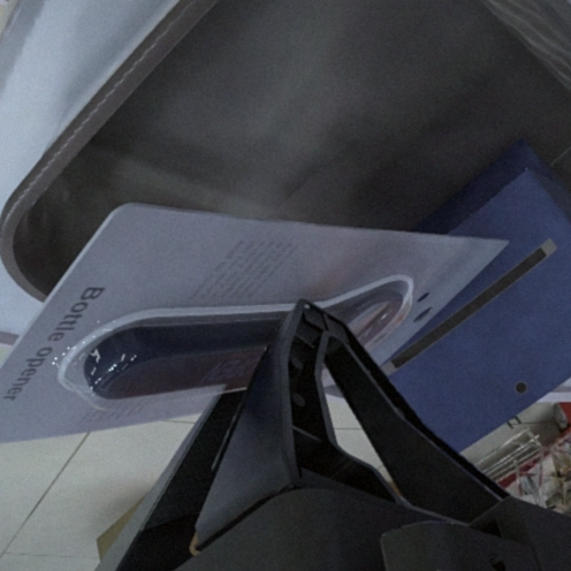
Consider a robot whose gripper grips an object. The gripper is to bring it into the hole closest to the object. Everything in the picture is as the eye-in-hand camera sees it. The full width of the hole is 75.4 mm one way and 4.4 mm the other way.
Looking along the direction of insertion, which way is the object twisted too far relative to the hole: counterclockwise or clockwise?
counterclockwise

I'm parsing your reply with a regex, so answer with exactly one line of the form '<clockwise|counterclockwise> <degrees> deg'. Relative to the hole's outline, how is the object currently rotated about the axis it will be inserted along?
counterclockwise 5 deg

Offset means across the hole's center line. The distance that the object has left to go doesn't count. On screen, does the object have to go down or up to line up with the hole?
Down

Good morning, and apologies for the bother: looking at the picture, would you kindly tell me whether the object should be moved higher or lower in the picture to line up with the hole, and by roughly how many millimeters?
Lower, by 2 mm

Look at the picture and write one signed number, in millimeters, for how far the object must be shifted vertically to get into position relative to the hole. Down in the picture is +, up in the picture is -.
+2 mm

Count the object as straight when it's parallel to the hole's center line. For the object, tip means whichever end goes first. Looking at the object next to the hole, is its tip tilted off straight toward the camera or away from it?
Its tip is tilted off toward the camera.
